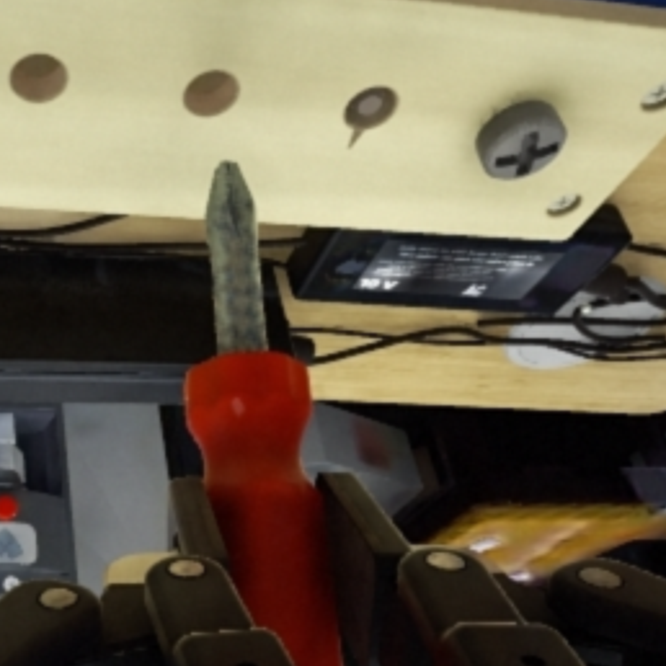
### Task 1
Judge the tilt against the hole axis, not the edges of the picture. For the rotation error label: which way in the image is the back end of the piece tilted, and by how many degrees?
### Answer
Left, 7°
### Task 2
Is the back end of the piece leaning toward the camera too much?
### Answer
No
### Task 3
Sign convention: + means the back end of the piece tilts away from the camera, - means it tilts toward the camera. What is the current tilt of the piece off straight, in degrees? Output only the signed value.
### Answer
+7
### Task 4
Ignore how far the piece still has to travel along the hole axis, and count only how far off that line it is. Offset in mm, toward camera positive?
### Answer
-4 mm
